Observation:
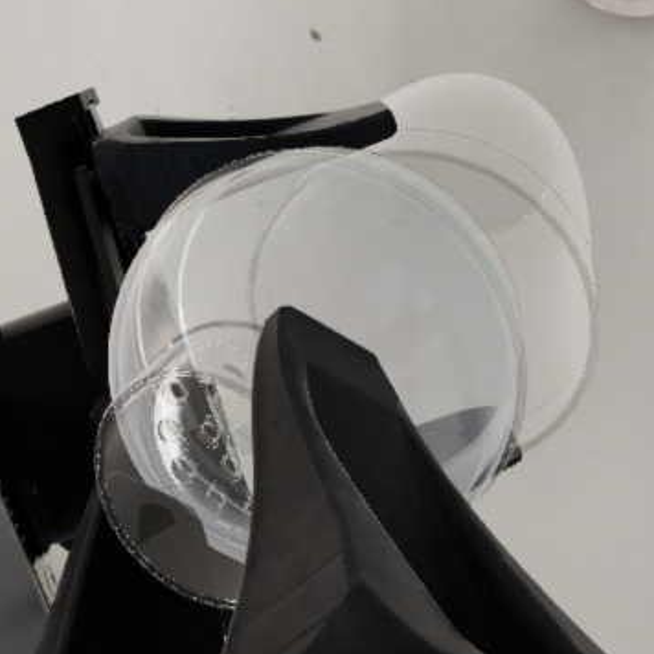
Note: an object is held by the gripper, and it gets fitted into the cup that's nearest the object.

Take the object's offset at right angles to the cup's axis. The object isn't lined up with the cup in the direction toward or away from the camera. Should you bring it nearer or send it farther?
Farther
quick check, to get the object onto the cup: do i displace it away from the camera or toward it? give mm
away from the camera, 2.3 mm
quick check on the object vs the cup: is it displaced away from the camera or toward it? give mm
toward the camera, 2.3 mm
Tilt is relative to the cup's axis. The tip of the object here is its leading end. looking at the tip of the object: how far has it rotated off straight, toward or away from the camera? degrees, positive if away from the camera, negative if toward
+3°
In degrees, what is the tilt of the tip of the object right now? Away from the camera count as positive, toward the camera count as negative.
+3°
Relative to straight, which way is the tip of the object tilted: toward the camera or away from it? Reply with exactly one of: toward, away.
away
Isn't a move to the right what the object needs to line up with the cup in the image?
Yes
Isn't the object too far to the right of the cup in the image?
No
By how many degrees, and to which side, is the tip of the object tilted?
4° to the right
